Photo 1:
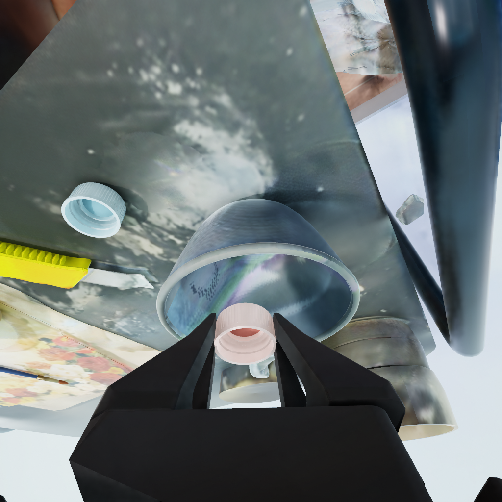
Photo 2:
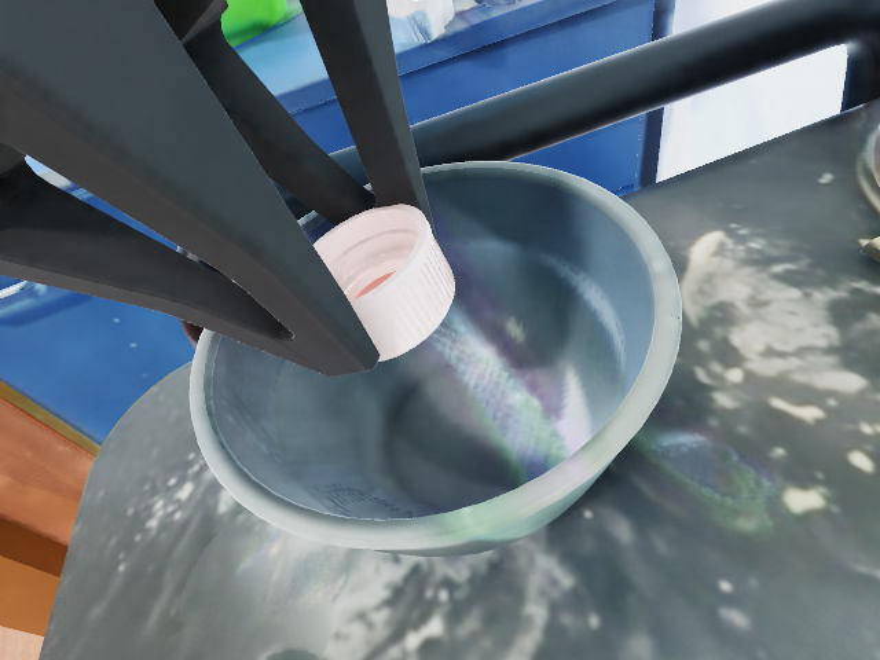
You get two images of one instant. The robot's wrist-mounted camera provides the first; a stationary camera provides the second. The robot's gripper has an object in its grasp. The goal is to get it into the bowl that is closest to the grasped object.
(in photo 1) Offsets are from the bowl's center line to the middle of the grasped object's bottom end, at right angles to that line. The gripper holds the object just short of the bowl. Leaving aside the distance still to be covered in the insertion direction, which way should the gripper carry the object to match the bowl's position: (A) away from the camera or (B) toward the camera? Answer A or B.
A

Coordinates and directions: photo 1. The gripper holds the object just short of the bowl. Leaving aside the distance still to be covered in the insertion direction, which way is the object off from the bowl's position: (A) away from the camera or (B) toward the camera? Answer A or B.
B

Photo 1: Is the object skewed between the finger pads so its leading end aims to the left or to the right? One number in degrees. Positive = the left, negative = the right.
0

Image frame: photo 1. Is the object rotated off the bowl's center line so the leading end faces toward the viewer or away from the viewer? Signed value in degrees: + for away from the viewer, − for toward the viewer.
11

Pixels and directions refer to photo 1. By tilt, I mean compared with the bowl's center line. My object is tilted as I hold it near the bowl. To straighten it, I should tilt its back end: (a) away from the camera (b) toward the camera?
a
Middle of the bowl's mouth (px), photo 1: (259, 317)
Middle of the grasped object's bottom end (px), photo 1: (244, 321)
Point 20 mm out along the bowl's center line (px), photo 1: (261, 352)
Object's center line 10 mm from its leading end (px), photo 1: (245, 336)
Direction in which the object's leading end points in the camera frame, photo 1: [-0.04, -0.57, 0.82]
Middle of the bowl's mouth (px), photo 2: (415, 293)
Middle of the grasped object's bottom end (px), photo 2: (392, 310)
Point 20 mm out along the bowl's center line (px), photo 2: (389, 223)
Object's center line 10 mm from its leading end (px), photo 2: (369, 277)
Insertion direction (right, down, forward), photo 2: [0.22, 0.65, 0.73]
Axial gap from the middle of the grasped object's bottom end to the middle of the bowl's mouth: 2.9 mm
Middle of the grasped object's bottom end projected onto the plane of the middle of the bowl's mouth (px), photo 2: (396, 319)
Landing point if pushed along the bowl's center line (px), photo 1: (244, 316)

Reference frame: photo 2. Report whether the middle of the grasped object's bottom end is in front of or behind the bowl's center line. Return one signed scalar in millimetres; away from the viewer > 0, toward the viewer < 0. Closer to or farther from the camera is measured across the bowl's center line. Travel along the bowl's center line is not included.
-5.7

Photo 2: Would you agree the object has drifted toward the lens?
Yes
